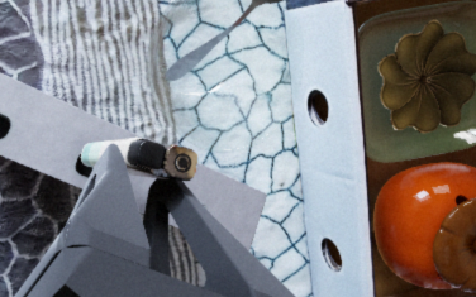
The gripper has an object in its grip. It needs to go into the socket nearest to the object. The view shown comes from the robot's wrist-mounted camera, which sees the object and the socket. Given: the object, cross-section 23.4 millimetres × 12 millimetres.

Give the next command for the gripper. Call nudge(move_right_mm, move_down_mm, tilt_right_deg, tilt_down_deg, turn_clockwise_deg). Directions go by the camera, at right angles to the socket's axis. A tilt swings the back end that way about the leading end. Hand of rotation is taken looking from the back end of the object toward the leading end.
nudge(-0.3, 5.6, -4, 0, 7)

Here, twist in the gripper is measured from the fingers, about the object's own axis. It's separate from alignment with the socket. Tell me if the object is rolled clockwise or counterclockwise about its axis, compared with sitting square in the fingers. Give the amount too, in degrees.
counterclockwise, 7 degrees
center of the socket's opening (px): [97, 168]
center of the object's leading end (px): [102, 158]
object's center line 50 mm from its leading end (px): [137, 158]
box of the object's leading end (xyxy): [80, 143, 124, 173]

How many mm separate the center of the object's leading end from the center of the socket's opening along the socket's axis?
Can't tell exactly from nearly end-on: about 7 to 31 mm. A side view would help.
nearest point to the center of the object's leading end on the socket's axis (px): [102, 169]
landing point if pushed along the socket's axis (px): [98, 158]
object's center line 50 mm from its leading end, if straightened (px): [130, 158]
